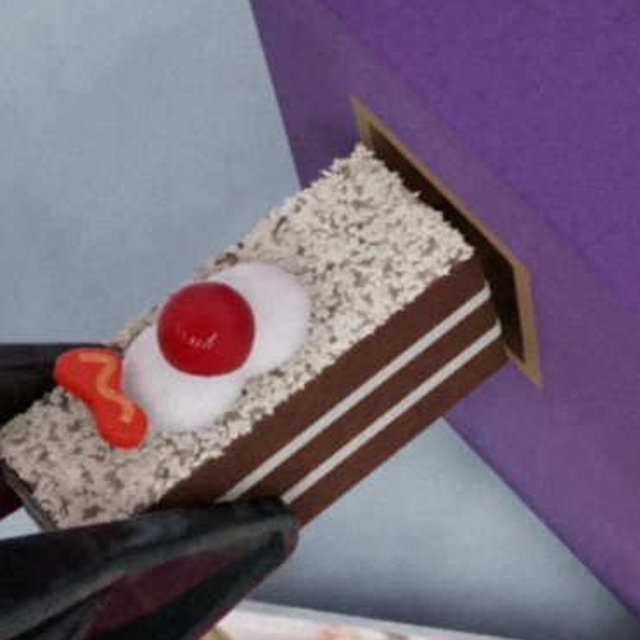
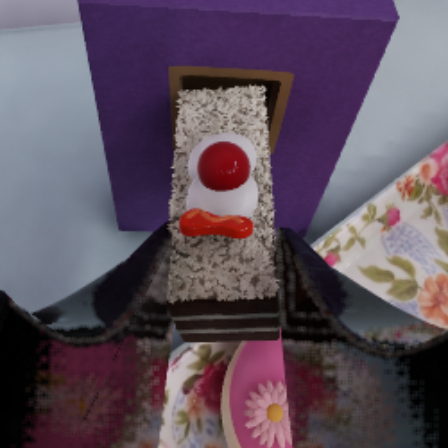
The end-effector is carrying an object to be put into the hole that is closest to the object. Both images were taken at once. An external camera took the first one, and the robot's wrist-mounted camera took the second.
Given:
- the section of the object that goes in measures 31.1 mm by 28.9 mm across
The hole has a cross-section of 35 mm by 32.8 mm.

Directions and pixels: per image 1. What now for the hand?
Turn the object 10° clockwise, as seen from its tail end. Then push it straight in.
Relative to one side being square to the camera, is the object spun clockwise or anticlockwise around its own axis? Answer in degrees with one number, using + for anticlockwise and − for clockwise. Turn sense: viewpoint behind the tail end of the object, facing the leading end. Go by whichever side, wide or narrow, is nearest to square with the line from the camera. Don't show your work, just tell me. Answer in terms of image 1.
+35
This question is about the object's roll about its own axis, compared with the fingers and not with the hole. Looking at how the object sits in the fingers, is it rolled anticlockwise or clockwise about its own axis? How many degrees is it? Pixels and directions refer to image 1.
6° anticlockwise
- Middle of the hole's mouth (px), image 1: [448, 245]
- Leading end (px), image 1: [439, 249]
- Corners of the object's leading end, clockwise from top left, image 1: [361, 134], [482, 243], [515, 360], [400, 254]
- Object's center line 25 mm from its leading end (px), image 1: [311, 349]
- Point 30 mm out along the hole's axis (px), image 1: [295, 368]
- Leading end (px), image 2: [225, 117]
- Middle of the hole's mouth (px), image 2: [226, 114]
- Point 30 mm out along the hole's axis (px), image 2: [227, 185]
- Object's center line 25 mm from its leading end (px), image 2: [225, 175]
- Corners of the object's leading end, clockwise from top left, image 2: [176, 87], [265, 81], [267, 143], [190, 148]
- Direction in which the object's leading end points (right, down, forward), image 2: [0.01, -0.78, 0.62]
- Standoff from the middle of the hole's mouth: 1.4 mm
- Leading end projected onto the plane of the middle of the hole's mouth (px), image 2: [225, 114]
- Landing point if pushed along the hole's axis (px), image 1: [446, 243]
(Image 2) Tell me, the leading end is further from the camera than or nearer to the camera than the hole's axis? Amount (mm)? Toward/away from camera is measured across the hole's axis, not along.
0.1 mm further
